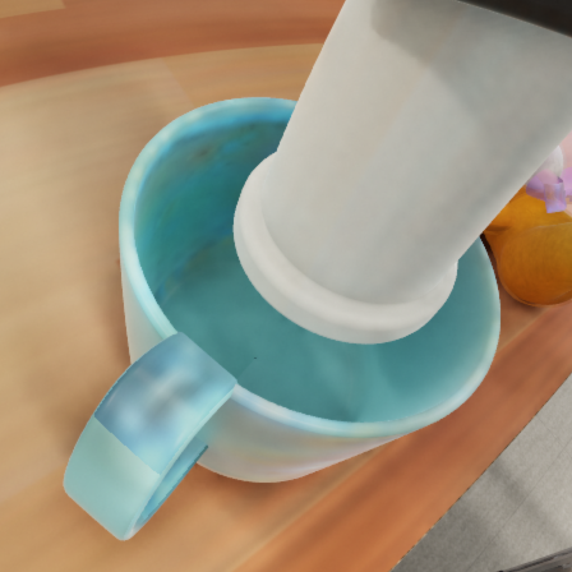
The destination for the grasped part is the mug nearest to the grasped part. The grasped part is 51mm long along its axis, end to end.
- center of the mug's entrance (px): (332, 234)
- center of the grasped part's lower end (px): (342, 246)
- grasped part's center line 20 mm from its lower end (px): (411, 135)
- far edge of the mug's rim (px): (394, 147)
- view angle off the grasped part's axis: 44 degrees
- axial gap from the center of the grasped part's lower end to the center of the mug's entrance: 3.5 mm
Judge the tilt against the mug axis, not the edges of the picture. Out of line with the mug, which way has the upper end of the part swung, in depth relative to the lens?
Toward the lens
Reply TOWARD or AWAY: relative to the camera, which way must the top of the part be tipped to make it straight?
AWAY
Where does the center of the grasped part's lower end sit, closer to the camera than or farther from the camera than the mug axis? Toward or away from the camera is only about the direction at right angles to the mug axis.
closer
